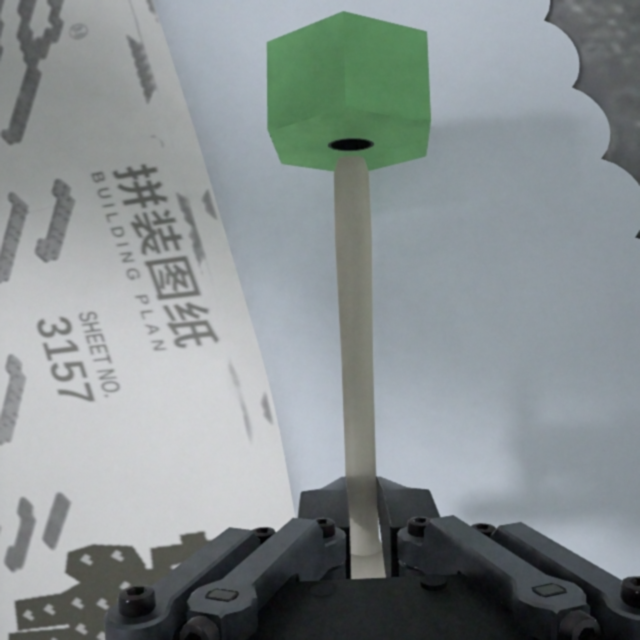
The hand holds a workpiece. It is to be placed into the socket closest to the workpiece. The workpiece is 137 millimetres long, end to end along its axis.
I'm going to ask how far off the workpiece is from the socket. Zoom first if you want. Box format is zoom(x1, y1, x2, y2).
zoom(230, 90, 430, 290)
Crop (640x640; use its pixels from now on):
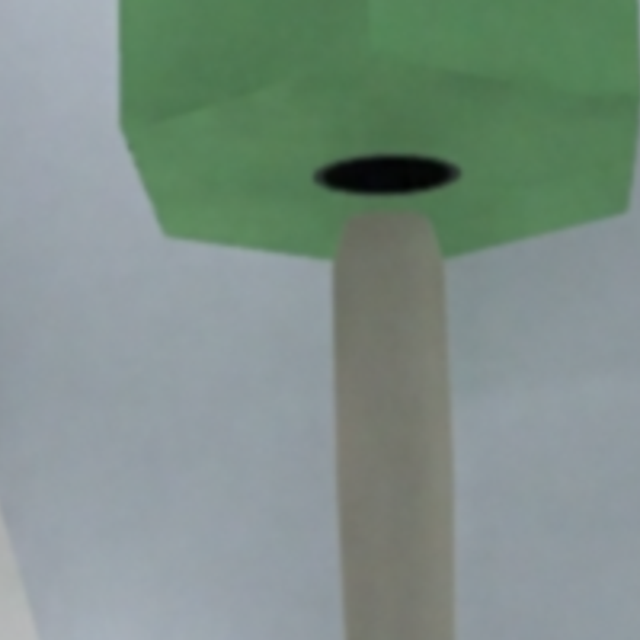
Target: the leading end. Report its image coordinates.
[386, 211]
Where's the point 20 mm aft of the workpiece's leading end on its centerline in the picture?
[392, 401]
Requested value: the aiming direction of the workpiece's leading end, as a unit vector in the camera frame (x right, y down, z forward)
[-0.02, -0.99, 0.16]
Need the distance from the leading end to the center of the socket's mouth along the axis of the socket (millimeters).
6.1
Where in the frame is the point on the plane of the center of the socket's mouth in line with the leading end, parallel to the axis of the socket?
[385, 154]
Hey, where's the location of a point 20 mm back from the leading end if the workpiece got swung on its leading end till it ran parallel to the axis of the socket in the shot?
[391, 402]
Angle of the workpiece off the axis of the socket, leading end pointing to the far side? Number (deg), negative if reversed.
1
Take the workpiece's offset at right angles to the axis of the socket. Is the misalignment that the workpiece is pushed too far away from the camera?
No
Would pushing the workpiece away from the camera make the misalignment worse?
No
